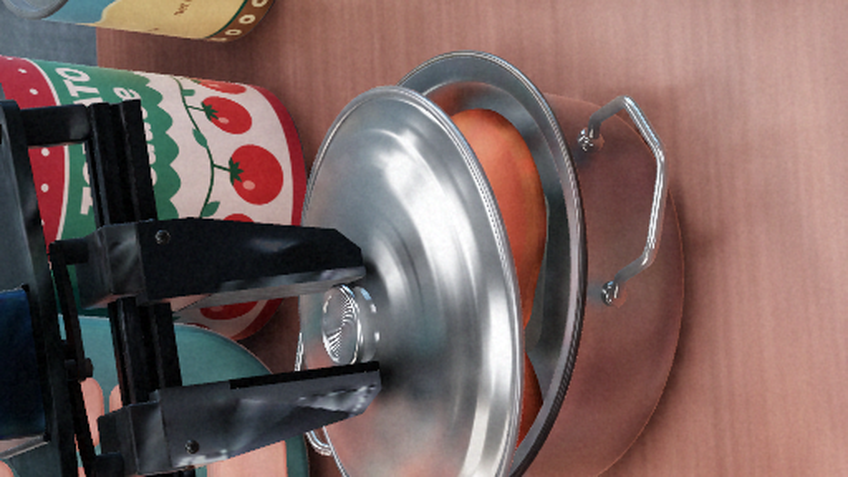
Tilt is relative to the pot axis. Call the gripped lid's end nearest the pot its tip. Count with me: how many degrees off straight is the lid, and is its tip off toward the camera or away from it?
5 degrees, toward the camera.

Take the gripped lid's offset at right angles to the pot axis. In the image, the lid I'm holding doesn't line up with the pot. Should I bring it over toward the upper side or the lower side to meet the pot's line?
upper

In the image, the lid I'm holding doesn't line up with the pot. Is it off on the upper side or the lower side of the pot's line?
lower

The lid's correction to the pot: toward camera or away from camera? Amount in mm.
Away from camera, 19 mm.

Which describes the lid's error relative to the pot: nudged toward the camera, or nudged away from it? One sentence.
It's nudged toward the camera.

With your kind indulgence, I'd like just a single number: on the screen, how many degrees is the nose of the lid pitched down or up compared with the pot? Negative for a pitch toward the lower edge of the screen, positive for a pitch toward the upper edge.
+10°
